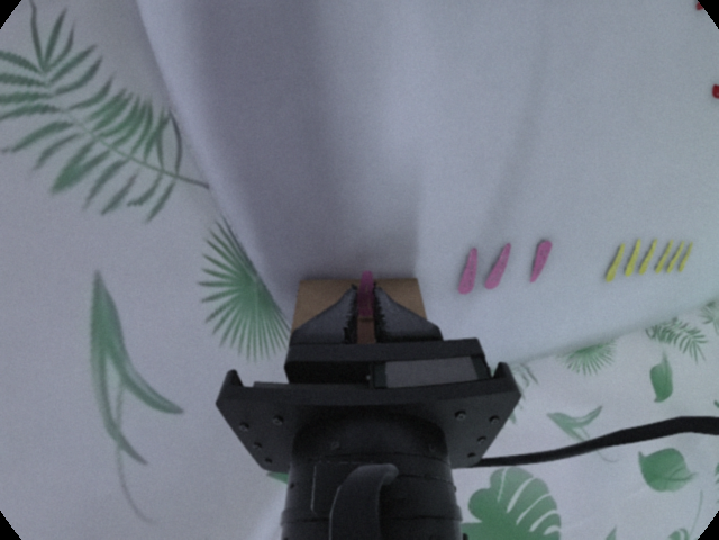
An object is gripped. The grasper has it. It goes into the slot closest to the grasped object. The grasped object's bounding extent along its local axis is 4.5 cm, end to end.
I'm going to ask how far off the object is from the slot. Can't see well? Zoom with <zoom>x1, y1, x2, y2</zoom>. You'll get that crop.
<zoom>310, 230, 430, 350</zoom>
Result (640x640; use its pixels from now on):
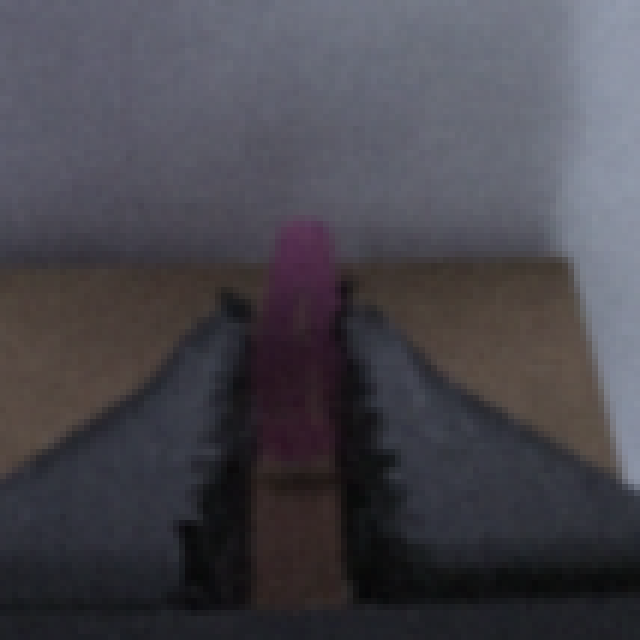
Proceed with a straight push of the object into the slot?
No. Tilt the object's tail end 10° away from the camera, pivoting on its leading end. Shift the object 2.2 mm toward the camera. Then push it straight in.
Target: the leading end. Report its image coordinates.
x=293, y=459
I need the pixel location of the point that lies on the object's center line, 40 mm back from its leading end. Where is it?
x=304, y=261
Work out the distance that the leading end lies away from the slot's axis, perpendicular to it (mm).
2.2 mm
